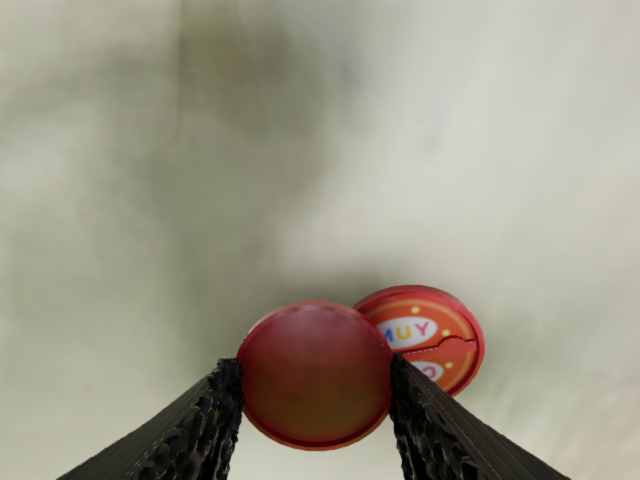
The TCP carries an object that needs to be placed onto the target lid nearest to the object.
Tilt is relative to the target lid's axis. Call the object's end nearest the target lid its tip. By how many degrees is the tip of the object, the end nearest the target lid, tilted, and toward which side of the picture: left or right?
2° to the left
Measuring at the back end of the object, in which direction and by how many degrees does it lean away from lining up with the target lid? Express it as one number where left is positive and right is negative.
-2°
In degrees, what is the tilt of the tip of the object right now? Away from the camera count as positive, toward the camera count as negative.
+9°
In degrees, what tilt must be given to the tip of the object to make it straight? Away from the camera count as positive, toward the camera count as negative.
-9°
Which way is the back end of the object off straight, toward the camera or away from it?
Toward the camera, by 9°.
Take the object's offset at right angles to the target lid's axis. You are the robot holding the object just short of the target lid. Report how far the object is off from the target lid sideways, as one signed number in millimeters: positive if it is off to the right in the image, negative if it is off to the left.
-30.3 mm
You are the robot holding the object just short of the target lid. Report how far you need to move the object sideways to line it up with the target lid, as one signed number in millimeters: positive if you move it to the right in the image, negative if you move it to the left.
+30.3 mm
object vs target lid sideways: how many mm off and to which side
30.3 mm, left
